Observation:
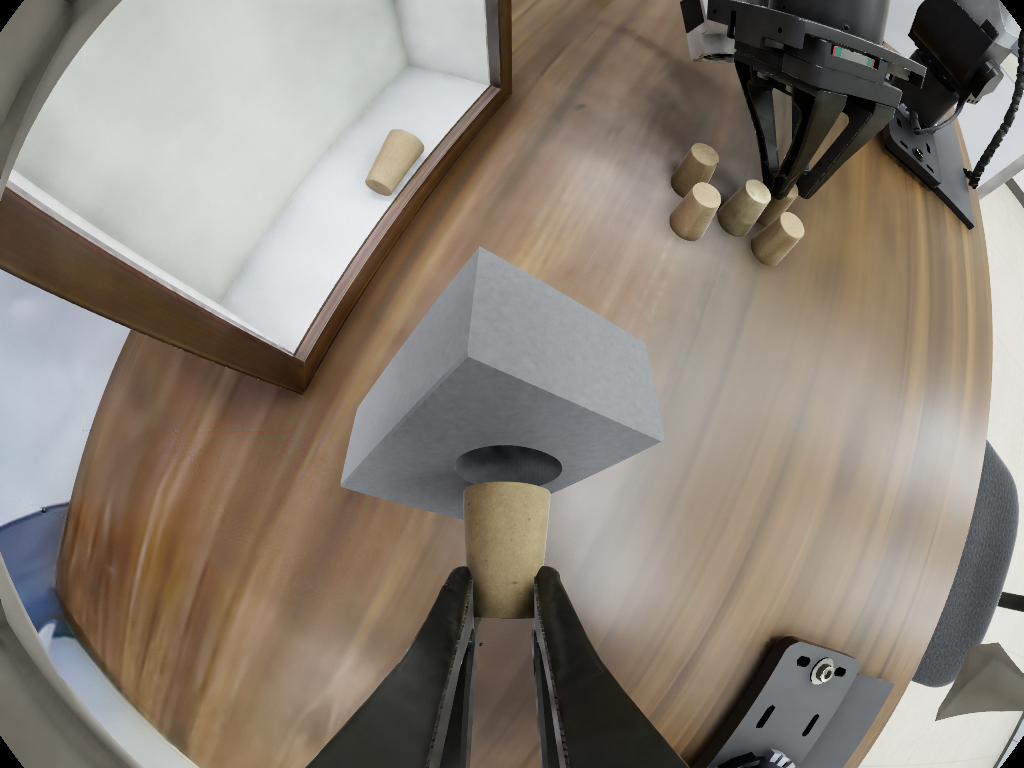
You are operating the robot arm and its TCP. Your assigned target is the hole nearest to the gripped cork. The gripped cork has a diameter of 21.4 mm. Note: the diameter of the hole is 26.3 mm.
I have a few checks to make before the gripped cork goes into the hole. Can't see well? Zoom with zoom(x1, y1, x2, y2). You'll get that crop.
zoom(360, 390, 630, 660)
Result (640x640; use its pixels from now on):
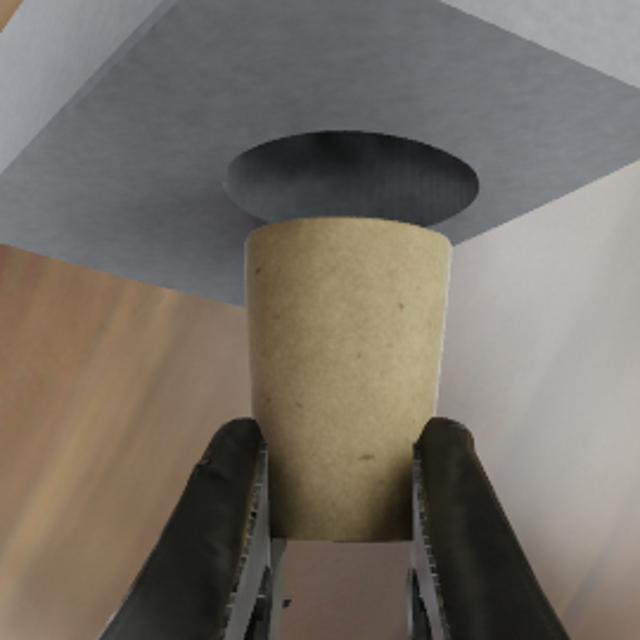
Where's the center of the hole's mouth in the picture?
(350, 189)
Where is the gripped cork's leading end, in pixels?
(347, 244)
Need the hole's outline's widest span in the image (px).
255
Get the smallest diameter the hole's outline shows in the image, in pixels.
105
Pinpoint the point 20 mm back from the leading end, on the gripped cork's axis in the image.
(343, 436)
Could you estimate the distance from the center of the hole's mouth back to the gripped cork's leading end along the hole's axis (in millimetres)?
4.9
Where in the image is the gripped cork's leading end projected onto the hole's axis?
(349, 233)
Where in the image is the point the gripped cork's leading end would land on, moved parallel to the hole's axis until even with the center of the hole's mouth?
(348, 201)
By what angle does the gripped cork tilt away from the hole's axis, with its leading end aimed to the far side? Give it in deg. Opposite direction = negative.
-6
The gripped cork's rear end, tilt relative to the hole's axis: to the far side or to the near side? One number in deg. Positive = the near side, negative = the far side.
-6
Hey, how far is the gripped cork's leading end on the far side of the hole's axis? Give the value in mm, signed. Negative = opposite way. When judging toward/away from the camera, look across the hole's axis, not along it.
3.1
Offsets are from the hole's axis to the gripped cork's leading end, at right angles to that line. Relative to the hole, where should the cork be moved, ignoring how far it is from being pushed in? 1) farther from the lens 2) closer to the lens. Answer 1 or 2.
2
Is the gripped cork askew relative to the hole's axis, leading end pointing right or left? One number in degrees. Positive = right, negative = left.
0
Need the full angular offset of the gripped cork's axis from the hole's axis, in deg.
6
